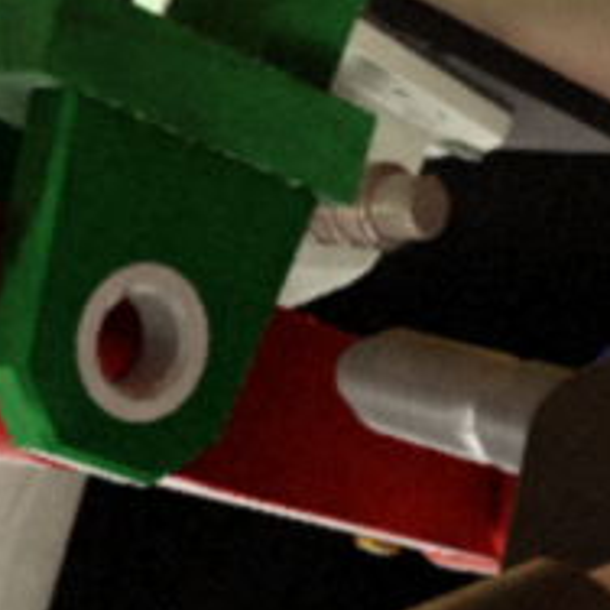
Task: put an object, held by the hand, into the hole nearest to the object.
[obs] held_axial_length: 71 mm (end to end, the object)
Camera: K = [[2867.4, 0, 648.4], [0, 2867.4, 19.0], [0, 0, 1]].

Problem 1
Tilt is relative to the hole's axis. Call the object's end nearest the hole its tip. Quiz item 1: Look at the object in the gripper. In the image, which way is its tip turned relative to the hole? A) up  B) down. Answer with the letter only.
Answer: A
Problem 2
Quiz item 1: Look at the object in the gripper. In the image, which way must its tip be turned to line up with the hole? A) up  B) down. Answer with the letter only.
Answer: B
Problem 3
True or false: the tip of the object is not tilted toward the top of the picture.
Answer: False
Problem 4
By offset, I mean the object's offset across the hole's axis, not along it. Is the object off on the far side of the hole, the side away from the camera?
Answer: No
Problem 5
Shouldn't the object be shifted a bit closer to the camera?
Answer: No
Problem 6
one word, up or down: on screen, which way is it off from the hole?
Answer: down
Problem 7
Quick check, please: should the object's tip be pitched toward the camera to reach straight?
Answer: Yes
